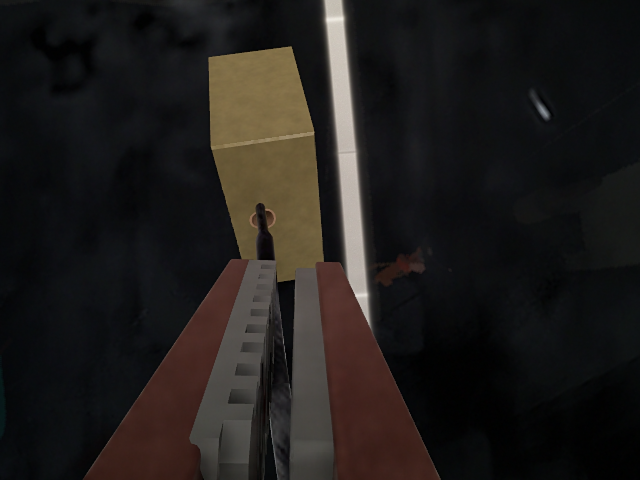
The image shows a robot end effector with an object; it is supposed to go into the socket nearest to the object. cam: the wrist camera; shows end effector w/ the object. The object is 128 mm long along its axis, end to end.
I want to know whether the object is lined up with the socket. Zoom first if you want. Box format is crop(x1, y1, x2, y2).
crop(190, 140, 320, 270)
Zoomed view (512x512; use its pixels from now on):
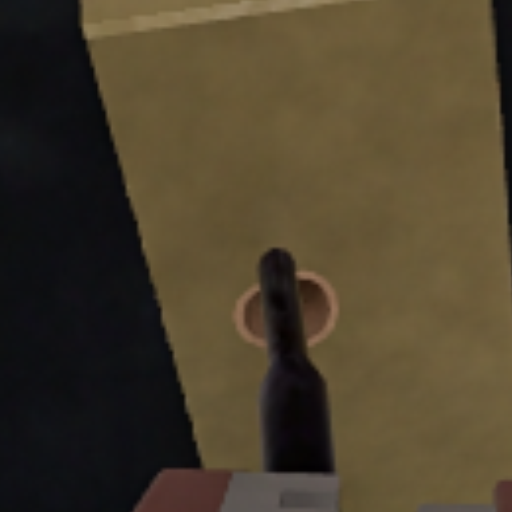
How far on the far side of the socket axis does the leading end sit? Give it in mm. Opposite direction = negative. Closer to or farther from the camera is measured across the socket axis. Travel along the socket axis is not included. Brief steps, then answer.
Leading end at [276, 265], socket at [288, 311]
Gap along the axis ≈ 2.5 mm
Pushed straight in, it lands at [272, 234]
Its miss has a component of 78.2 px nearer to the camera
Scale that way ≈ 12.79 px/mm
Offset = 78.2 / 12.79 = 6.1 mm
=> -6.1
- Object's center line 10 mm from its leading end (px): [293, 395]
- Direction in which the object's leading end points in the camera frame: [-0.18, -0.71, 0.69]
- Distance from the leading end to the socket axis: 6.1 mm
